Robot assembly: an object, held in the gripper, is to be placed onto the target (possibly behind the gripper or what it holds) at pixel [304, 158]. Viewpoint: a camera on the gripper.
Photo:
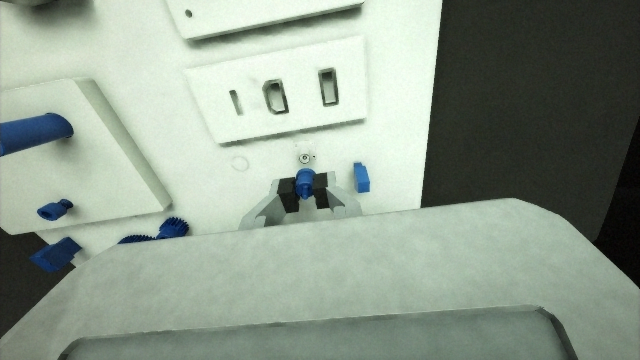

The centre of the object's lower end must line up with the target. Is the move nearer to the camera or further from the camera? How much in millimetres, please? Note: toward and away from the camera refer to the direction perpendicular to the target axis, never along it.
6.2 mm nearer

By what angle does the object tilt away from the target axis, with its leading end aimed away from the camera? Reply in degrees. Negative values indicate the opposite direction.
-8
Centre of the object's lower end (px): [306, 176]
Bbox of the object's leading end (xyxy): [296, 167, 316, 184]
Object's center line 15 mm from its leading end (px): [305, 190]
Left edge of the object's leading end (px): [296, 175]
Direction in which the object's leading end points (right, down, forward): [-0.01, -0.62, 0.78]
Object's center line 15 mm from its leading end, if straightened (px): [305, 187]
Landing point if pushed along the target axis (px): [306, 166]
